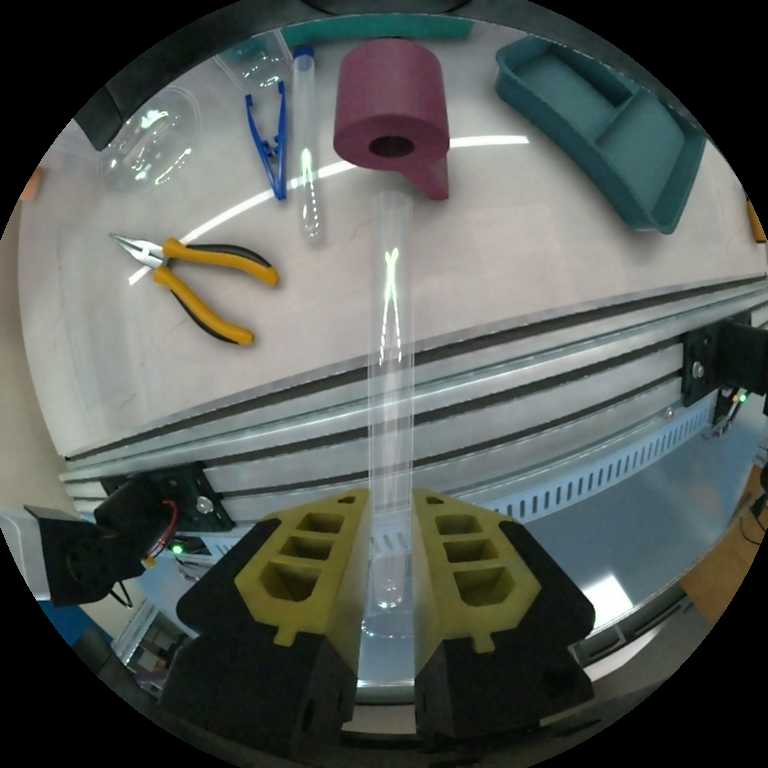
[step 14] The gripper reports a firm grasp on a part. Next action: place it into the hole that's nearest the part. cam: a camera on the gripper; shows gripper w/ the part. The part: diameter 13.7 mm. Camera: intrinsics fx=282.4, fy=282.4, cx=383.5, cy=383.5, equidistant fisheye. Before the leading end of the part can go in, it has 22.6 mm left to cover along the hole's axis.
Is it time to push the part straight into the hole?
Not yet. Swing the part's tail end 13° to the far side, pivoting on its leading end. Then slide it straight in.
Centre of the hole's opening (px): (391, 147)
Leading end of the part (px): (390, 200)
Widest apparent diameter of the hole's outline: 46 px
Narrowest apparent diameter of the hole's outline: 22 px
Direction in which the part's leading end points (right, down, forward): [0.00, -1.00, -0.05]
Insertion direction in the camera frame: [0.00, -0.96, -0.27]
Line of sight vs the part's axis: 55°
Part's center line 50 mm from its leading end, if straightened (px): (391, 344)
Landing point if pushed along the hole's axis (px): (390, 146)
